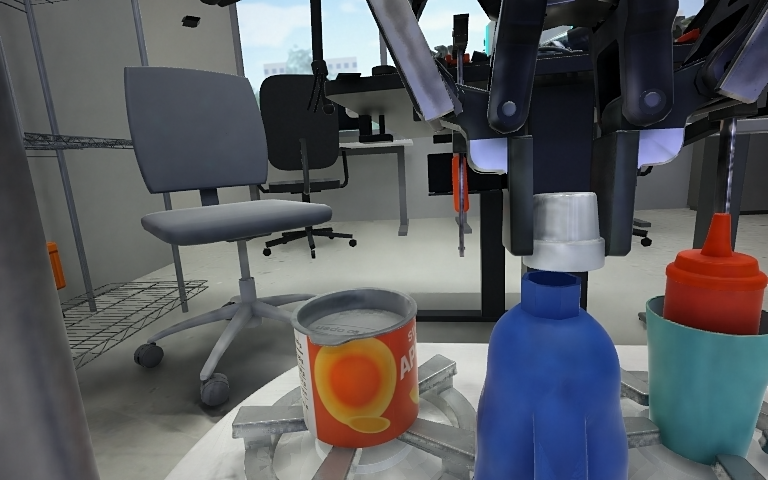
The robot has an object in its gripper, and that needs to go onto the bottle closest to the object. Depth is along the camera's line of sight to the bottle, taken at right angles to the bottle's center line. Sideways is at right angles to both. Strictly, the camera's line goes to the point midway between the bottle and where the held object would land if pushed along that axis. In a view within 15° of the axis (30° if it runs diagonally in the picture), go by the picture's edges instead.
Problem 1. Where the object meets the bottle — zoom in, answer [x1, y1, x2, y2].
[470, 190, 630, 350]
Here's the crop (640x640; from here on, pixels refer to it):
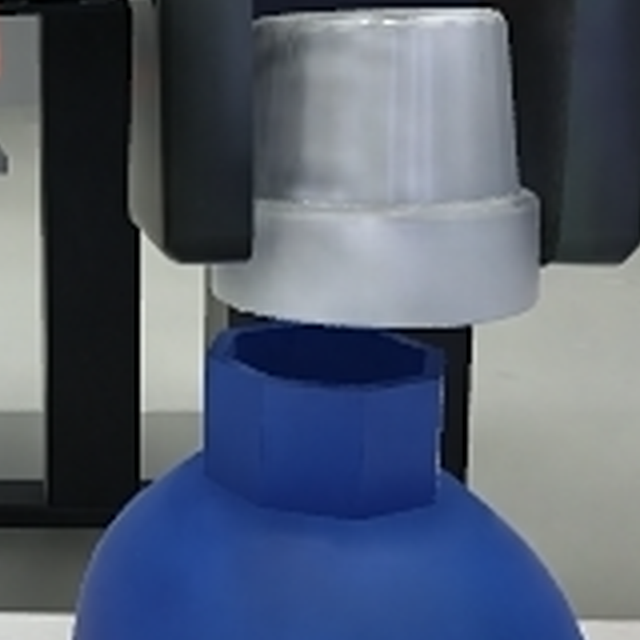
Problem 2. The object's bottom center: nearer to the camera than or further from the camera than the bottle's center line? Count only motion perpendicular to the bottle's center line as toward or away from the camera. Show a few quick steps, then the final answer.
Bottom at (368, 297), bottle at (323, 352)
Gap along the axis ≈ 5.6 mm
Pushed straight on, it lands at (365, 361)
Its miss has a component of 6.6 px nearer to the camera
Scale that way ≈ 3.55 px/mm
Offset = 6.6 / 3.55 = 1.9 mm
Final answer: Nearer
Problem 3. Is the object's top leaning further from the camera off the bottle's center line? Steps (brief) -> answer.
If it were straight, the object would be seen about 75° from end-on
It's seen about 78° from end-on
Its top leans 78 - 75 = 3° further from the camera, so its bottom points nearer to the camera
Final answer: Yes
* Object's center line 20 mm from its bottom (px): (373, 57)
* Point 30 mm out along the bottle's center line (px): (335, 3)
